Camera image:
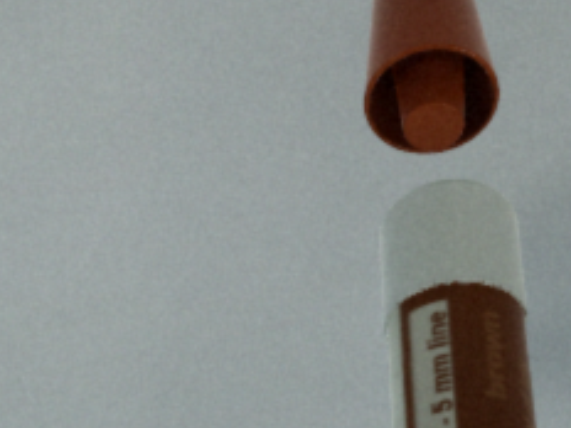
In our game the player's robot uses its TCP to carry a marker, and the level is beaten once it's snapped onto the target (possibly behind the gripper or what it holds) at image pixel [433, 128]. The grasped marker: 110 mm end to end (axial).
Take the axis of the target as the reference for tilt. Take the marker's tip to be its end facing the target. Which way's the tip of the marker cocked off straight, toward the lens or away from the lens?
Toward
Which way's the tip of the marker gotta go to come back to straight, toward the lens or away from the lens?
Away
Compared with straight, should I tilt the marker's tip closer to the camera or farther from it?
Farther from the camera.
